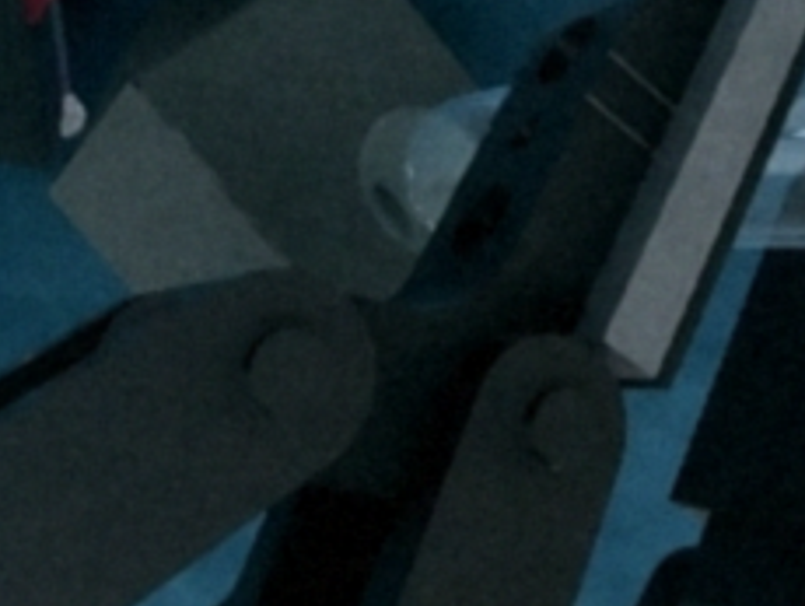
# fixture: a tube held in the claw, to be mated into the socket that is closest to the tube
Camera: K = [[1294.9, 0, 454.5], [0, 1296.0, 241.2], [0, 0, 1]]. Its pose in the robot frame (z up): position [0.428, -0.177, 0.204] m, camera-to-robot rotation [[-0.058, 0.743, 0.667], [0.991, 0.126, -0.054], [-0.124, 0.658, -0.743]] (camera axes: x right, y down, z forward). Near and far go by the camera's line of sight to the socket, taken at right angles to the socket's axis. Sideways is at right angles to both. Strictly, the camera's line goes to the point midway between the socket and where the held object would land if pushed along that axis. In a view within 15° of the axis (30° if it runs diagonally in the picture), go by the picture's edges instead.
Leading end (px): (472, 173)
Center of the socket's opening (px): (431, 181)
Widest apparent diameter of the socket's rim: 147 px
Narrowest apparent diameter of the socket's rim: 115 px
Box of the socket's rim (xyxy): [366, 114, 493, 251]
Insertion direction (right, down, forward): [-0.51, 0.32, 0.80]
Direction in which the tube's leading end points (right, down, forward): [-0.46, 0.01, 0.89]
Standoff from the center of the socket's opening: 18.3 mm
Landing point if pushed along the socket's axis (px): (404, 220)
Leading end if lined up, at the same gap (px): (500, 131)

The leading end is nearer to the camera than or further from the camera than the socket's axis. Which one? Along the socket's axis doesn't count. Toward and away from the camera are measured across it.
Nearer

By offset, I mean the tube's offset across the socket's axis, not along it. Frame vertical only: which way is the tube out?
Toward the bottom

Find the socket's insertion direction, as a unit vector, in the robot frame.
[0.80, -0.51, -0.32]

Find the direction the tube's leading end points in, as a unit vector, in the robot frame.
[0.63, -0.50, -0.60]

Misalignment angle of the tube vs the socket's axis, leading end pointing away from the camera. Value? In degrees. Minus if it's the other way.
+14

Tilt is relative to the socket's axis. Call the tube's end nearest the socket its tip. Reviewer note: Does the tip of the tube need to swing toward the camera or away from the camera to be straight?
The tip needs to swing 14° toward the camera.

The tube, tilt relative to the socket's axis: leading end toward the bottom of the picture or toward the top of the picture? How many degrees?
13° up

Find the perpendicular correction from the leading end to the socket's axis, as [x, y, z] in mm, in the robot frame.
[-1.3, 2.8, -7.7]
